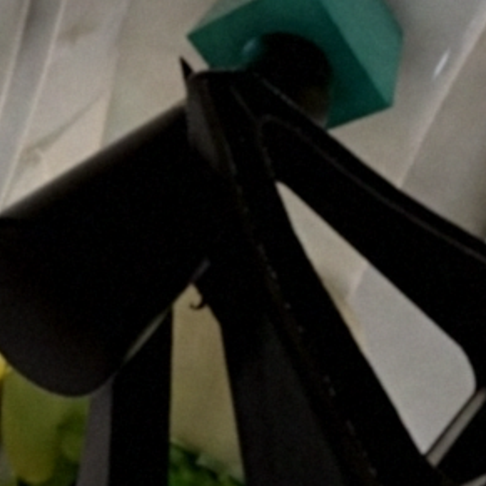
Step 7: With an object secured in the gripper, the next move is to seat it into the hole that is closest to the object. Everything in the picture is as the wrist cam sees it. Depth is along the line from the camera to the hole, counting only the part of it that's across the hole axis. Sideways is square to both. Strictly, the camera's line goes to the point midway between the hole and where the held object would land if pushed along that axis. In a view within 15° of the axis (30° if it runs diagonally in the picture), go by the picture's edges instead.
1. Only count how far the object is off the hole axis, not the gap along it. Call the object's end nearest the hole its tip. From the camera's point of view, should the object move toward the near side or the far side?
Toward the near side.
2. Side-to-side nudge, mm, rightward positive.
-2 mm
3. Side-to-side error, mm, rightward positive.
2 mm
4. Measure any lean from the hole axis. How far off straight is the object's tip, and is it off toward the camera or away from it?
9°, away from the camera
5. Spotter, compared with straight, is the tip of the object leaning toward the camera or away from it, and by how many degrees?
Away from the camera, 9°
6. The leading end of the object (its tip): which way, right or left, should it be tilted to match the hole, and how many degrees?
Left, 13°
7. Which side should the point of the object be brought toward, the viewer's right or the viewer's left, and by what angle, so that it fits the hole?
The viewer's left, 13°
